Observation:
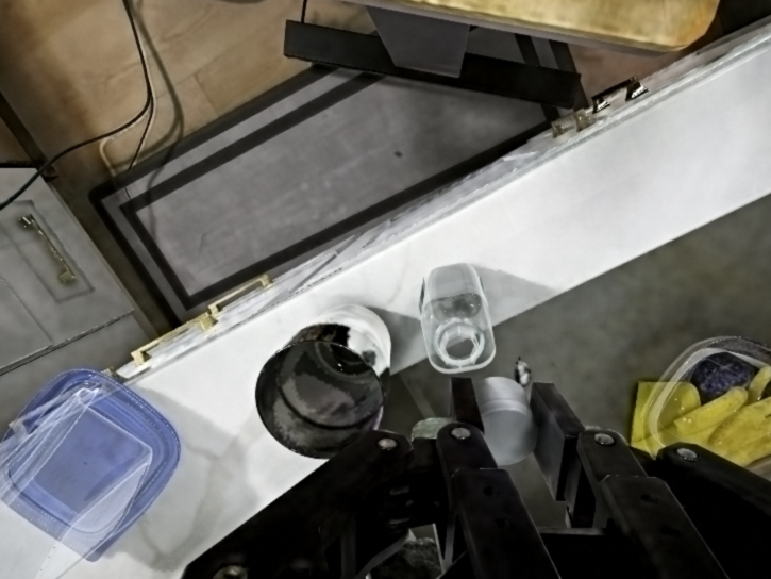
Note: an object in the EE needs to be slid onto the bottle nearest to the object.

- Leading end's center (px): [494, 403]
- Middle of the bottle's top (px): [460, 351]
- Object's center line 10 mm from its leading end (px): [498, 421]
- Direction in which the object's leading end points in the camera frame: [0.00, -0.44, 0.90]
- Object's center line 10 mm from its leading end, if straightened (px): [497, 417]
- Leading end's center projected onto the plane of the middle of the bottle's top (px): [482, 350]

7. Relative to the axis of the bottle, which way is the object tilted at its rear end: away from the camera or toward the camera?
Away

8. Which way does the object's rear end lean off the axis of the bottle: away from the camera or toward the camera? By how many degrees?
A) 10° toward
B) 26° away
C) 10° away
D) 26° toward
C

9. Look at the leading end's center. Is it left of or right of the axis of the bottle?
Right

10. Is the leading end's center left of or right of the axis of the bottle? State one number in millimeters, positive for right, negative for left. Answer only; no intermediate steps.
10
